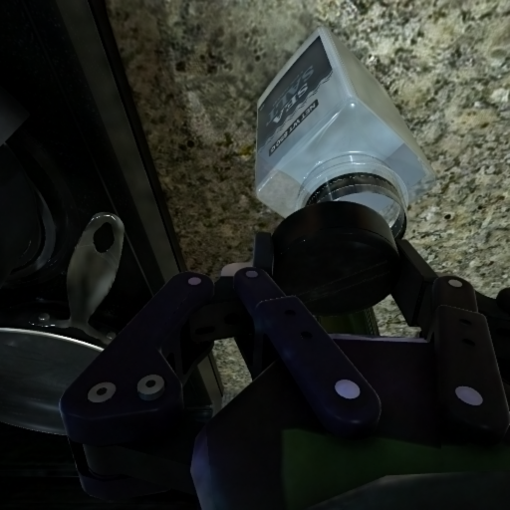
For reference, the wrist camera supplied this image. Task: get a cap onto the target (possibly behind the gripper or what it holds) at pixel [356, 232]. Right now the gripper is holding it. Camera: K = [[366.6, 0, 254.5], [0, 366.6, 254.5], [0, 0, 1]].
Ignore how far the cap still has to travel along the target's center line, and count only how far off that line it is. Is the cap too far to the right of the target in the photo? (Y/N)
N

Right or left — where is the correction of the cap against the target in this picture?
Right

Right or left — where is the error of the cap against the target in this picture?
Left
